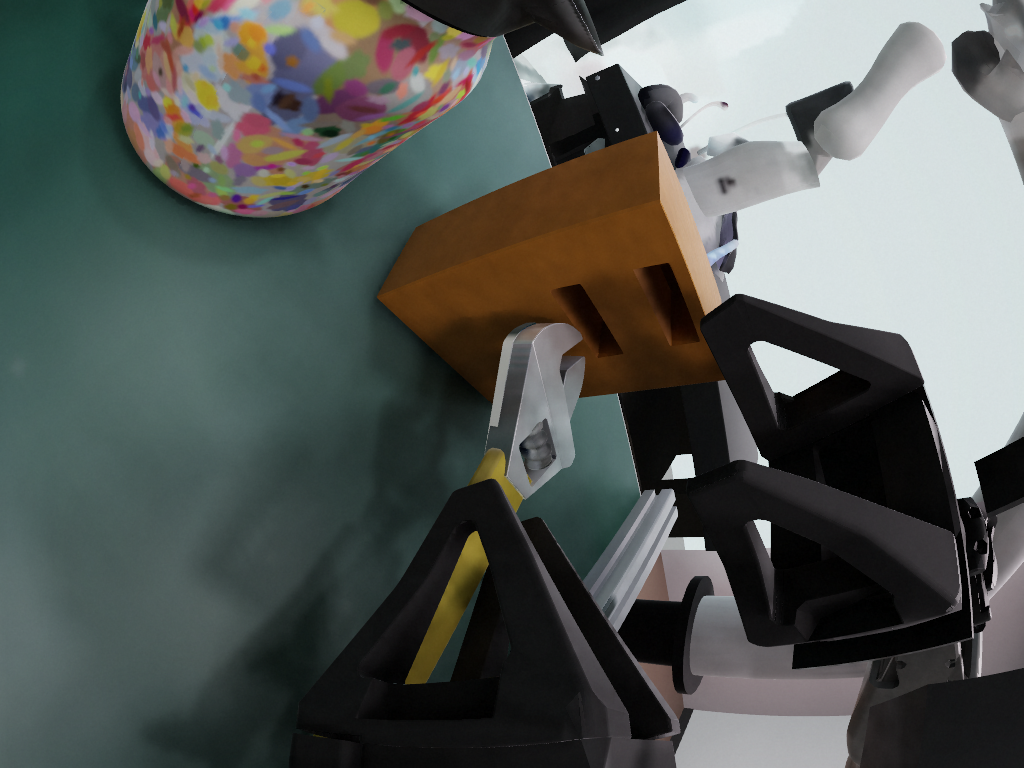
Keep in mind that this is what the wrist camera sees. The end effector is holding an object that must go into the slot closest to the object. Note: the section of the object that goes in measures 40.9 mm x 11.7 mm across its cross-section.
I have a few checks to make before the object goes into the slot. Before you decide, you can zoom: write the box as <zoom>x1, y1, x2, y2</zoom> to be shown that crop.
<zoom>410, 250, 700, 540</zoom>
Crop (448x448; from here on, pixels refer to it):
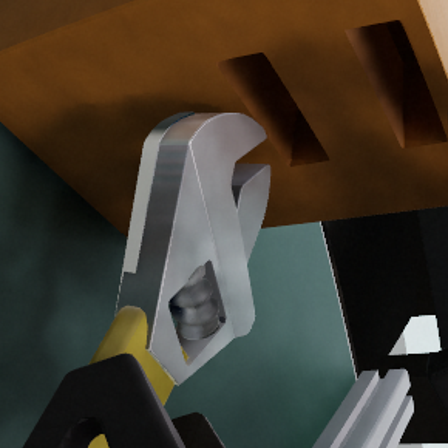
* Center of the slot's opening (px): (276, 114)
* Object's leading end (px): (247, 127)
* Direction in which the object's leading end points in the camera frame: [0.44, -0.74, 0.51]
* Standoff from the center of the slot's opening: 2.3 mm
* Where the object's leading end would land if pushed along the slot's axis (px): (248, 120)

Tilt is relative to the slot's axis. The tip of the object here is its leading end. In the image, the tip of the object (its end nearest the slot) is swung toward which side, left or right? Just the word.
right

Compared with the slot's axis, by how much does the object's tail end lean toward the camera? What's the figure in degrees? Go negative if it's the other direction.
3

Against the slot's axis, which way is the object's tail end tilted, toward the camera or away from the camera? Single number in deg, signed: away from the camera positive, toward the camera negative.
-3

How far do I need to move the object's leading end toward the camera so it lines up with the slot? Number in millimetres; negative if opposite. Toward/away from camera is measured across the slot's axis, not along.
4.4

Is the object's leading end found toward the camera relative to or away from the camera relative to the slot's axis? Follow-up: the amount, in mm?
4.4 mm away

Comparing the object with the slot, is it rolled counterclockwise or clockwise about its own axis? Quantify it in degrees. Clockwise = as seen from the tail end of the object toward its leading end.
4° clockwise

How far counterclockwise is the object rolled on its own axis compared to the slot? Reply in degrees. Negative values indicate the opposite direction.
-4
